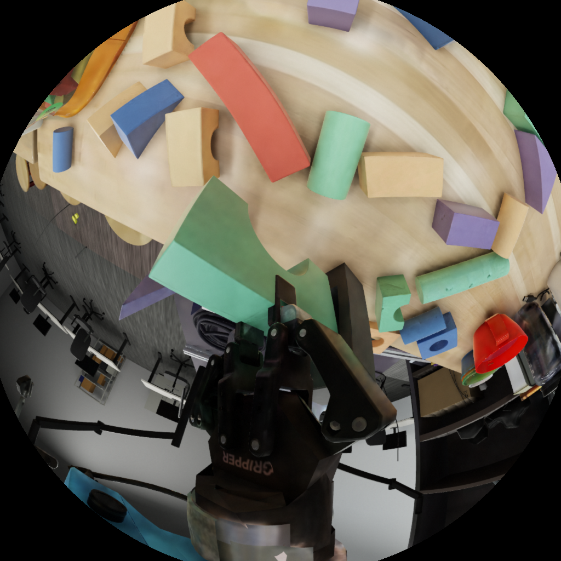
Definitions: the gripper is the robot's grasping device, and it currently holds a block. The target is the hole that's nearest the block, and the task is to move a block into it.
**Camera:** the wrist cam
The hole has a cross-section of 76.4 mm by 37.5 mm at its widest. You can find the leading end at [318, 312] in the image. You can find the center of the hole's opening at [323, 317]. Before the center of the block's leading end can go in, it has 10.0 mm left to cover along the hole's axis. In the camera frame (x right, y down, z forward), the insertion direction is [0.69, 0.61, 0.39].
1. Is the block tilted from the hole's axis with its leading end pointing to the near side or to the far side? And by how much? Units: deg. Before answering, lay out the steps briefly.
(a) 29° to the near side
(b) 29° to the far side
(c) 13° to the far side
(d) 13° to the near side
Leading end at [318, 312]
50 mm back along its center line: [286, 290]
If it were straight, that would be at [284, 282]
The difference has a component of 5.7 px to the near side
At about 0.49 px/mm, that's 5.7 / 0.49 = 11.6 mm
Its back end leans asin(11.6 / 50) = 13° that way, so its leading end points to the far side
So: c
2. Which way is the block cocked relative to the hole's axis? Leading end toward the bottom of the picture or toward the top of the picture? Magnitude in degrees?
up, 5°
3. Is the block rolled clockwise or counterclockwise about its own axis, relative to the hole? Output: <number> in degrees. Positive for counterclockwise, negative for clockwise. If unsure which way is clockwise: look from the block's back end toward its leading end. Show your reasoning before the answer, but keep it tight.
Across its leading end, its midline runs from [303, 318] to [333, 305]
Matched to the hole, that would run from [303, 318] to [333, 306]
So it's rolled about 1° counterclockwise
So: 1
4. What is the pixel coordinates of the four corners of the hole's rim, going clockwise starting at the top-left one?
[311, 298], [337, 285], [339, 343], [306, 354]
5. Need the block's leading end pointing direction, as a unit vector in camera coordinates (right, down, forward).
[0.66, 0.47, 0.59]
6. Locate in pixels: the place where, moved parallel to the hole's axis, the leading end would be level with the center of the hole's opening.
[323, 317]
